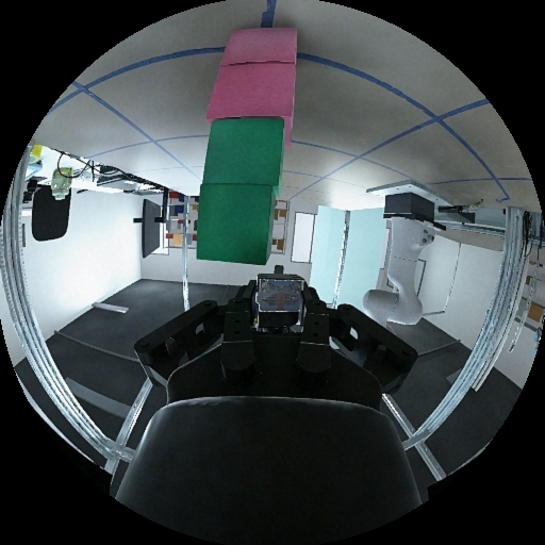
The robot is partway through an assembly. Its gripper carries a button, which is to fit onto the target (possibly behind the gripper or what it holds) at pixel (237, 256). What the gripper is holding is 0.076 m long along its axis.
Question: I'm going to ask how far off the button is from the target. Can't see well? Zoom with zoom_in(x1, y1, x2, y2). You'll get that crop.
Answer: zoom_in(110, 130, 410, 430)
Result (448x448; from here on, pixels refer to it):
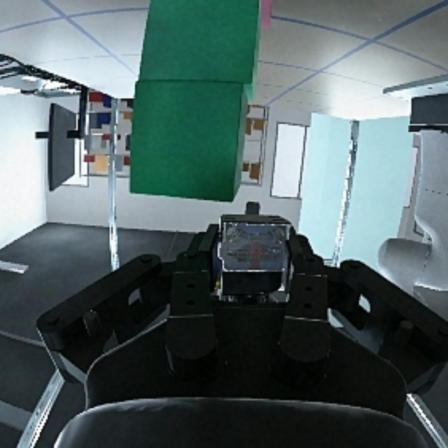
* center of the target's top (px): (191, 189)
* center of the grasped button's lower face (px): (253, 217)
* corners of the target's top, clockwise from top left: (128, 193), (163, 179), (241, 186), (233, 203)
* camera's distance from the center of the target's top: 14.5 cm
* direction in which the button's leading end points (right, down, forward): [0.04, -0.99, -0.12]
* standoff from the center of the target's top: 12 mm
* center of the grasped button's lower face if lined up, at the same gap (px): (190, 212)
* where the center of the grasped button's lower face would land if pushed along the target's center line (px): (256, 194)
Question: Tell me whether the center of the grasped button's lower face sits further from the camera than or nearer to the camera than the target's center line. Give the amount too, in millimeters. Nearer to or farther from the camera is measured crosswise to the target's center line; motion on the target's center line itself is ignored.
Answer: Hard to tell from this view: somewhere between 10 mm nearer and 7 mm further. A closer look or another angle would help.
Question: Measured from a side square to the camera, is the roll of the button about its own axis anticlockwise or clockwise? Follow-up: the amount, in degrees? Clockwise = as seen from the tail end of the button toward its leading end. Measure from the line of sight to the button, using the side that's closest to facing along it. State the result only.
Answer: clockwise, 8°
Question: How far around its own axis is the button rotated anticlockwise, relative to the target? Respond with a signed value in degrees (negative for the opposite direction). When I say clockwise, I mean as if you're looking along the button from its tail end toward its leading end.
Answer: -8
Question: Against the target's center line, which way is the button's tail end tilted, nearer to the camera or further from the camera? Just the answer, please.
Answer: nearer
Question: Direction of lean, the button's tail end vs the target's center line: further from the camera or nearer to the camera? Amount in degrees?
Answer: nearer, 7°
